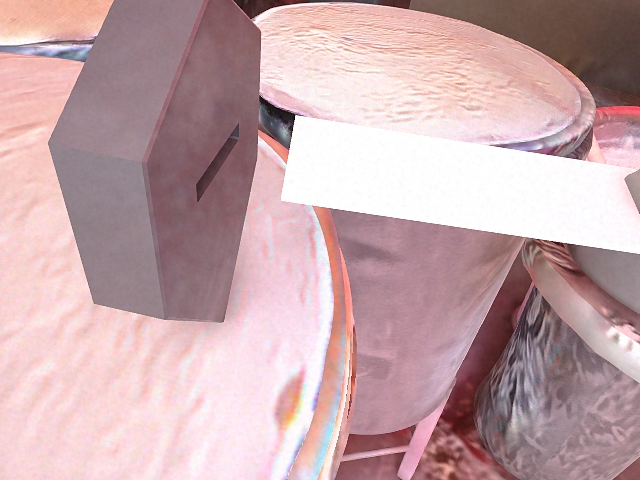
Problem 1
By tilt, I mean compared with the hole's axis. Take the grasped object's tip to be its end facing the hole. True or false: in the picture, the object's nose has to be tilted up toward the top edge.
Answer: True
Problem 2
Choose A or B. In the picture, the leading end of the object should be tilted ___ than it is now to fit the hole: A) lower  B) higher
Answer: B
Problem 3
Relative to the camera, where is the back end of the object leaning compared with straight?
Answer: Away from the camera
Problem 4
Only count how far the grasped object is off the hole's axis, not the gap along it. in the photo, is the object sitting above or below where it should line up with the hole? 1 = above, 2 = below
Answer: 1
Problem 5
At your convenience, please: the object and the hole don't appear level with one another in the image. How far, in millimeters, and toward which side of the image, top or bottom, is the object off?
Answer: Toward the top, 4.7 mm
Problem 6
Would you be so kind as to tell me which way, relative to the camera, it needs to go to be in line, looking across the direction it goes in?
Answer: Away from the camera
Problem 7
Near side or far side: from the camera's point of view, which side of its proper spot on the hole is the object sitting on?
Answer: Near side
